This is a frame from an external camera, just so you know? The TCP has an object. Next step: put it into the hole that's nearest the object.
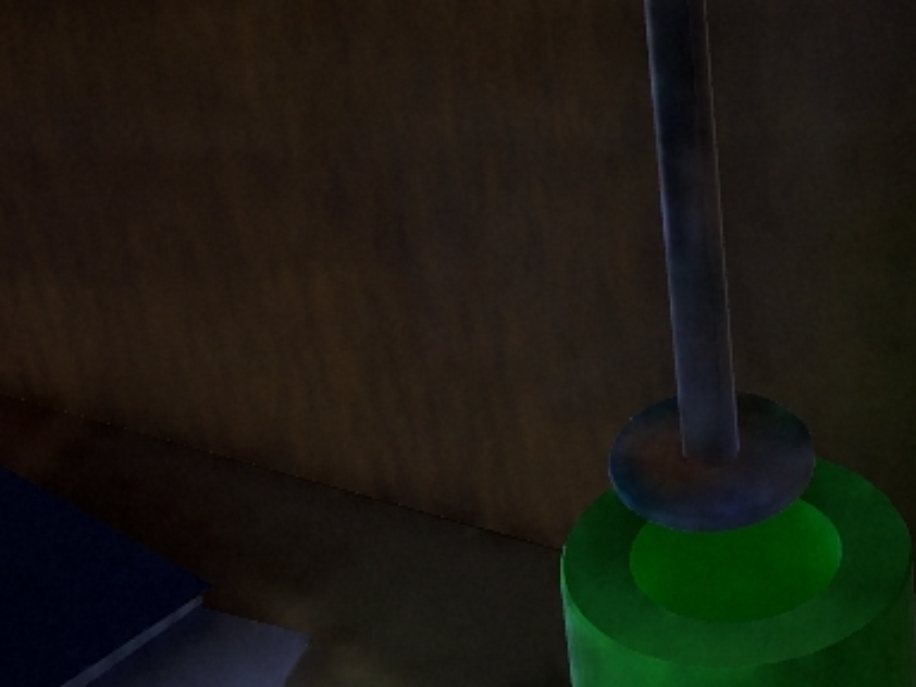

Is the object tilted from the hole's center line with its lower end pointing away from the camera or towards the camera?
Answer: Away
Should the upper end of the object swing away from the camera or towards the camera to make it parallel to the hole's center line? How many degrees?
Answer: Away, 2°
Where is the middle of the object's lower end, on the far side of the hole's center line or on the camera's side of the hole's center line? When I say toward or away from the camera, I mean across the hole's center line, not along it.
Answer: Camera's side
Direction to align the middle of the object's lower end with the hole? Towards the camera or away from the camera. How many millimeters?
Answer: Away, 1.4 mm
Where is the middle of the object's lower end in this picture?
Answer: (712, 468)
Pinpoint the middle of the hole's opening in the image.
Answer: (735, 554)
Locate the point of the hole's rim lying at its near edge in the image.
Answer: (740, 622)
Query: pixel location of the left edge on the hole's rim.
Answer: (629, 562)
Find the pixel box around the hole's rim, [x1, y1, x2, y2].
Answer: [630, 488, 841, 622]
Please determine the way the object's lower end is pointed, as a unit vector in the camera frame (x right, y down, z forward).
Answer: [0.10, 0.77, 0.63]
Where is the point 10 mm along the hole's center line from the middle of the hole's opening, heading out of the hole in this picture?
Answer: (729, 470)
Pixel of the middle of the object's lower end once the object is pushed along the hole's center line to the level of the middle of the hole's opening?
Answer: (720, 565)
